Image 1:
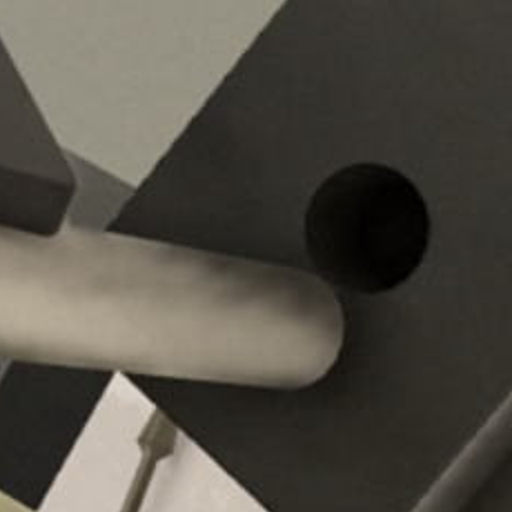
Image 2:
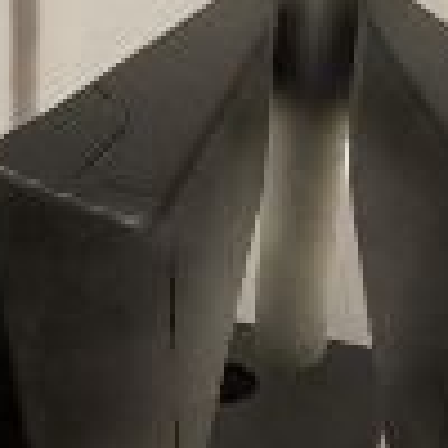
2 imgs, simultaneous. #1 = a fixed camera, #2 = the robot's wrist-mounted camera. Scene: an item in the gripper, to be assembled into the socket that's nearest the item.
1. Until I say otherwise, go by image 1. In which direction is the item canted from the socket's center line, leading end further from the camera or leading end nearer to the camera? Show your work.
Leading end at (296, 329)
30 mm back along its center line: (85, 298)
If it were straight, that would be at (144, 330)
The difference has a component of 63.8 px further from the camera
At about 13.75 px/mm, that's 63.8 / 13.75 = 4.6 mm
Its rear end leans asin(4.6 / 30) = 9° that way, so its leading end points nearer to the camera
=> Nearer
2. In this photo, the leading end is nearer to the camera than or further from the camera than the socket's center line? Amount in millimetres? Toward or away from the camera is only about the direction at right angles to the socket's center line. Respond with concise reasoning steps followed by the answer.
Image 1: leading end at (296, 329), socket at (366, 228)
Image 2: leading end at (288, 351), socket at (219, 381)
Let g be the gap along the axis, d the offset away from image 1's camera, and s the offset downward in image 1
s ≈ 8.3 mm
In image 1 it looks 4.5 mm out along the axis: 0.31 g + 0.95 d - 0.06 s = 4.5
In image 2 it looks 4.2 mm out along the axis: 0.84 g - 0.51 d + 0.18 s = 4.2
Solving: g = 5.4 mm, d = 3.5 mm
=> 3.5 mm further
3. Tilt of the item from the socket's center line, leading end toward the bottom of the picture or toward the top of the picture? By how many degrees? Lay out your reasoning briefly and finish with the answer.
Leading end at (296, 329)
30 mm back along its center line: (85, 298)
If it were straight, that would be at (144, 330)
The difference has a component of 28.4 px toward the top of the picture
At about 14.93 px/mm, that's 28.4 / 14.93 = 1.9 mm
Its rear end leans asin(1.9 / 30) = 4° that way, so its leading end points toward the bottom of the picture
=> 4° down
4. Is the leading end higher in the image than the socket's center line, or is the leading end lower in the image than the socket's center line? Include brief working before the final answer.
Leading end at (296, 329), socket at (366, 228)
Gap along the axis ≈ 5.4 mm
Pushed straight in, it lands at (318, 329)
Its miss has a component of 103.7 px toward the bottom of the picture
Scale that way ≈ 12.53 px/mm
Offset = 103.7 / 12.53 = 8.3 mm
=> Lower
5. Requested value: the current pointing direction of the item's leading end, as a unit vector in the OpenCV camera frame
[0.44, 0.11, 0.89]
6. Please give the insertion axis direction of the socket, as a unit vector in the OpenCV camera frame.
[0.30, 0.04, 0.95]
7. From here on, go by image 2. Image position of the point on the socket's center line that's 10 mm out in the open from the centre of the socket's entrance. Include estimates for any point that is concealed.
(222, 316)
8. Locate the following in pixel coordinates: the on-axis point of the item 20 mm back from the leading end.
(298, 223)
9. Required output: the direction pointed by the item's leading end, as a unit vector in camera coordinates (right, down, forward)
[-0.02, 0.85, 0.53]
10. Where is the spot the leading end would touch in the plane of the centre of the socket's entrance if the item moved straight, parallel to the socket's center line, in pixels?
(286, 386)
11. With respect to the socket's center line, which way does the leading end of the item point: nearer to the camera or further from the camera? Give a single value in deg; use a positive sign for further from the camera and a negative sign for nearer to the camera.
10
